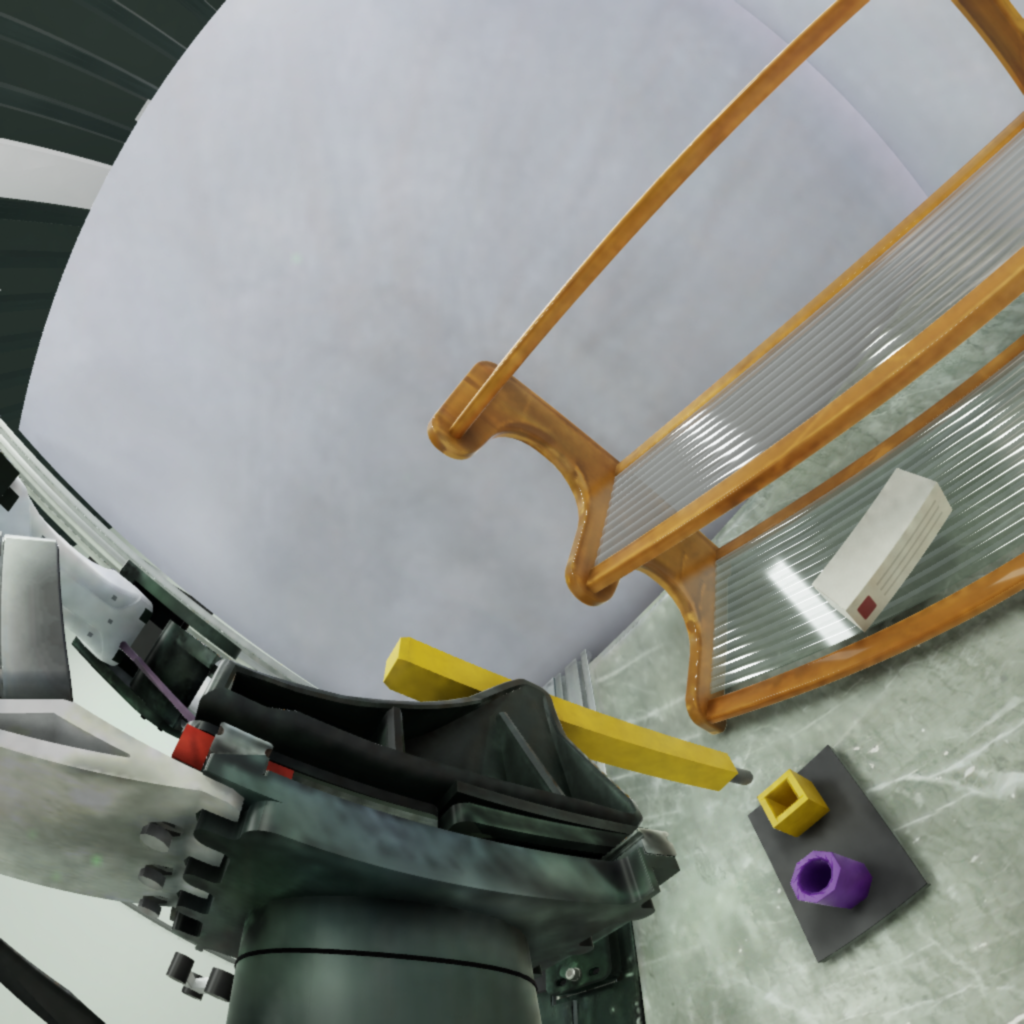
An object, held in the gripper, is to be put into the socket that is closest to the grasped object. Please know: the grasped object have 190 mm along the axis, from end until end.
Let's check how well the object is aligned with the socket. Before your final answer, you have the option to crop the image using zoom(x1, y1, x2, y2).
zoom(690, 720, 850, 880)
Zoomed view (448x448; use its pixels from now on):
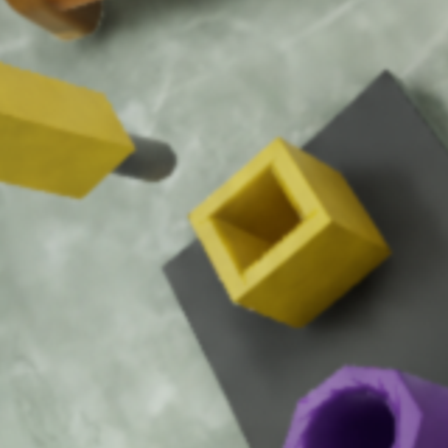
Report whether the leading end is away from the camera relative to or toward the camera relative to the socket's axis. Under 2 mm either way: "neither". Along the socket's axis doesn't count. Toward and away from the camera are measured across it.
Toward
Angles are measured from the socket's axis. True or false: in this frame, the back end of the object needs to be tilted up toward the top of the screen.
True
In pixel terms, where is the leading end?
[165, 163]
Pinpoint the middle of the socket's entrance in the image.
[256, 218]
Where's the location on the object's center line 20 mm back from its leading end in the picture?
[100, 148]
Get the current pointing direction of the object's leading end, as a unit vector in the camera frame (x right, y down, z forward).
[0.85, 0.45, 0.28]
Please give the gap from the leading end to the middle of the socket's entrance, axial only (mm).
42.3
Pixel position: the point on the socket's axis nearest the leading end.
[148, 162]
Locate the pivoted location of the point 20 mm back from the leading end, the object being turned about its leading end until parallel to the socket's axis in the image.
[105, 132]
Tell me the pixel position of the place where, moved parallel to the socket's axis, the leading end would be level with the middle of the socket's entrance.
[272, 219]
